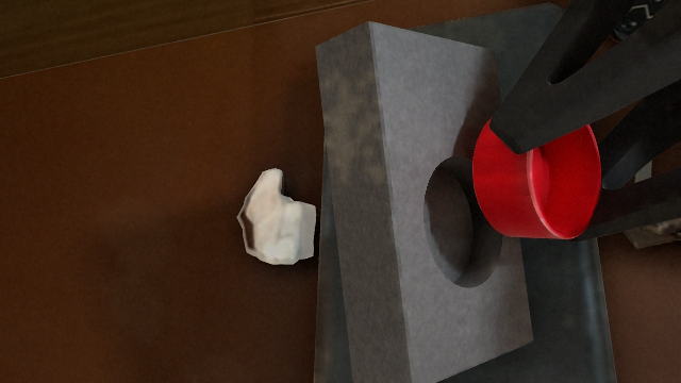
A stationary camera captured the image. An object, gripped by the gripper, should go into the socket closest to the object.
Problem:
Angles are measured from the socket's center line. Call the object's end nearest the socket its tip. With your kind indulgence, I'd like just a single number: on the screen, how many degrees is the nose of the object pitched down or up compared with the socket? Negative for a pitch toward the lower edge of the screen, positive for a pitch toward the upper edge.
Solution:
+4°
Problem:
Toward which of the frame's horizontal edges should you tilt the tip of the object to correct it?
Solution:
Toward the bottom edge
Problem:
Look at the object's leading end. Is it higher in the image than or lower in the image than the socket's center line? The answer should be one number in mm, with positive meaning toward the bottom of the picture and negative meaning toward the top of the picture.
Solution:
-9.8
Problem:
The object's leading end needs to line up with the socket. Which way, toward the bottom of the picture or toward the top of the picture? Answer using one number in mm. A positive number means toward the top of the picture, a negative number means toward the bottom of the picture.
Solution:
-9.8
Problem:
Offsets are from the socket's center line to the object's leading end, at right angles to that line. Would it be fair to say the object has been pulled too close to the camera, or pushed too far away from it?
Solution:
pushed
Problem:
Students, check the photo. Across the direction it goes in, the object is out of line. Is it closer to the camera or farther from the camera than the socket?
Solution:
Farther
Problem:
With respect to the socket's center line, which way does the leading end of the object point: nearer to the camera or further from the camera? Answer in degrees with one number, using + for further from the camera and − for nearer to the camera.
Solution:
4
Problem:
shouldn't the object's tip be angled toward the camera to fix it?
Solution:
yes
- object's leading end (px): [509, 174]
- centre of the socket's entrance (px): [466, 221]
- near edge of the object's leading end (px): [469, 178]
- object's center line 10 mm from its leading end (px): [546, 171]
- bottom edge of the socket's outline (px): [475, 287]
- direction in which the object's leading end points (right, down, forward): [-0.63, 0.05, 0.78]
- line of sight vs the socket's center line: 55 degrees
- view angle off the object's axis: 55 degrees
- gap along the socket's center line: 6.3 mm
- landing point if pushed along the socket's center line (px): [487, 178]
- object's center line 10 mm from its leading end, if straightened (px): [547, 168]
